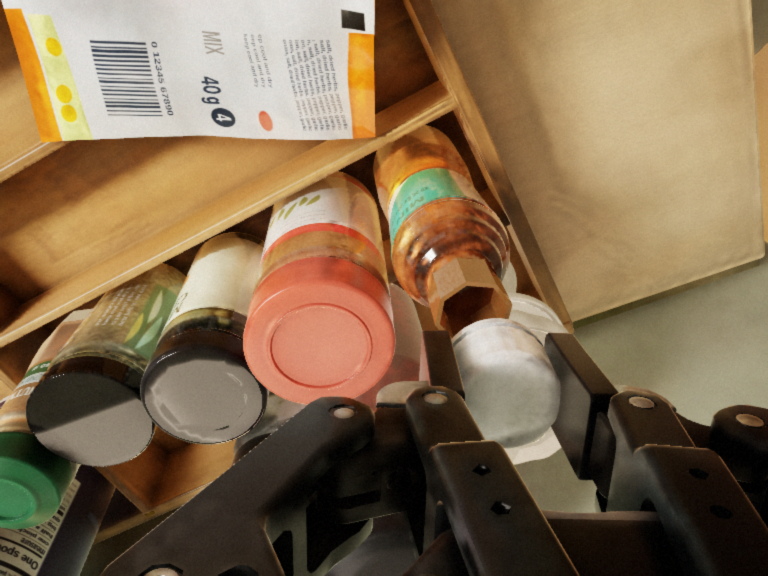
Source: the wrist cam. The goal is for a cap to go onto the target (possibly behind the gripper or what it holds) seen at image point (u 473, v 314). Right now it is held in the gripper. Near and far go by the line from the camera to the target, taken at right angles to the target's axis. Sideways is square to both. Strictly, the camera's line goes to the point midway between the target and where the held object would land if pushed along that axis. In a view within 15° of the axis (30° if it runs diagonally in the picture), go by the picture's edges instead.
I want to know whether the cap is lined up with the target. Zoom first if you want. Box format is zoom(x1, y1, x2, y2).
zoom(380, 220, 620, 460)
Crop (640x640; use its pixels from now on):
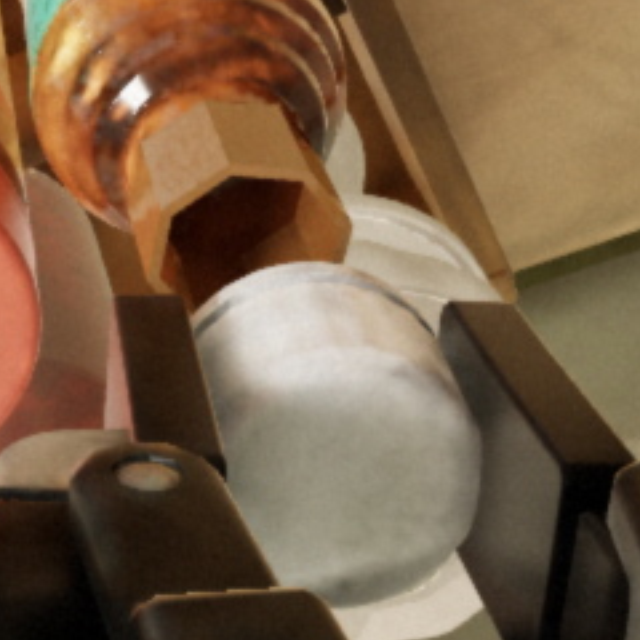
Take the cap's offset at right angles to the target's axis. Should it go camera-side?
Yes.
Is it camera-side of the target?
No.
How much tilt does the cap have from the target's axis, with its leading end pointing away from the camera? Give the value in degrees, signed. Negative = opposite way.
12
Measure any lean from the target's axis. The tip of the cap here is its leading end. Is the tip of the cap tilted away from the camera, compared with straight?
Yes
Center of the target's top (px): (249, 253)
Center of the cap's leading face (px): (302, 393)
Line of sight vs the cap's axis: 27 degrees
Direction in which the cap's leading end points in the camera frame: [0.00, -0.31, 0.95]
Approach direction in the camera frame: [-0.07, -0.48, 0.87]
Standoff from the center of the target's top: 22.7 mm
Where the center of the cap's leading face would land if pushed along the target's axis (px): (258, 277)
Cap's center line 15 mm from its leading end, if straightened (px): (337, 486)
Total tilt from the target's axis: 12 degrees
